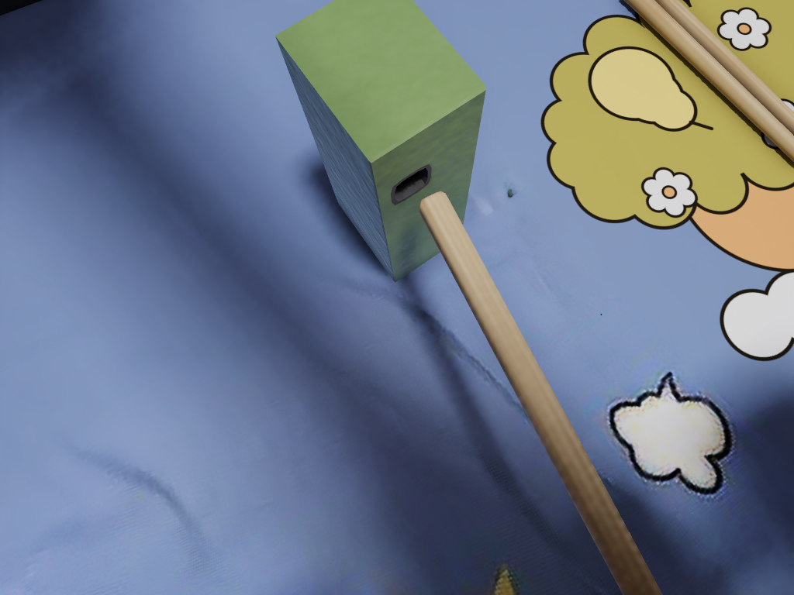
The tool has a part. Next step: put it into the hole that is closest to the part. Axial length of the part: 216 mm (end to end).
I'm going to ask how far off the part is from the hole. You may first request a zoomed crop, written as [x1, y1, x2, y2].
[340, 120, 540, 320]
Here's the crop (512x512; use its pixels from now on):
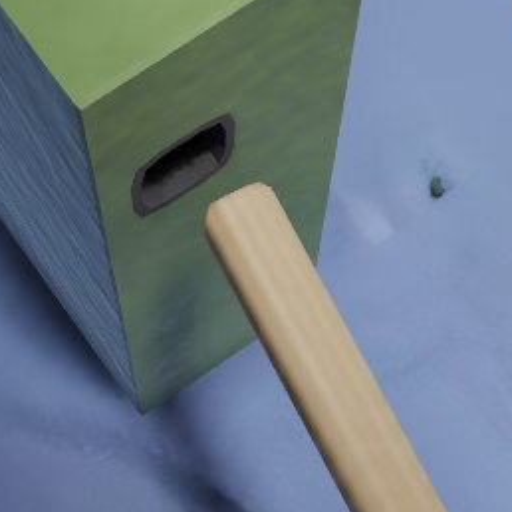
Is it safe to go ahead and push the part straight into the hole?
No. Swing the part's back end 8.8° to the right, pivoting on its leading end. Shift the part 1 mm to the left and 3 mm further from the camera. Then guide it straight in.
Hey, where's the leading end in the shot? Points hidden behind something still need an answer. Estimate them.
x=232, y=203
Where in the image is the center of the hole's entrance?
x=183, y=167
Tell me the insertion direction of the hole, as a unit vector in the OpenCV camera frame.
[-0.56, -0.79, 0.24]
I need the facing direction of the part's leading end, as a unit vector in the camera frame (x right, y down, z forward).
[-0.44, -0.88, 0.19]
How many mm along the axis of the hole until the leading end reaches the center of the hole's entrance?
7 mm
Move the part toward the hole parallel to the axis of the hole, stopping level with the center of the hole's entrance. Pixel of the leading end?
x=188, y=145
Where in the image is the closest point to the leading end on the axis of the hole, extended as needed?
x=227, y=223
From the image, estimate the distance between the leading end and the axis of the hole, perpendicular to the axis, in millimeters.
3
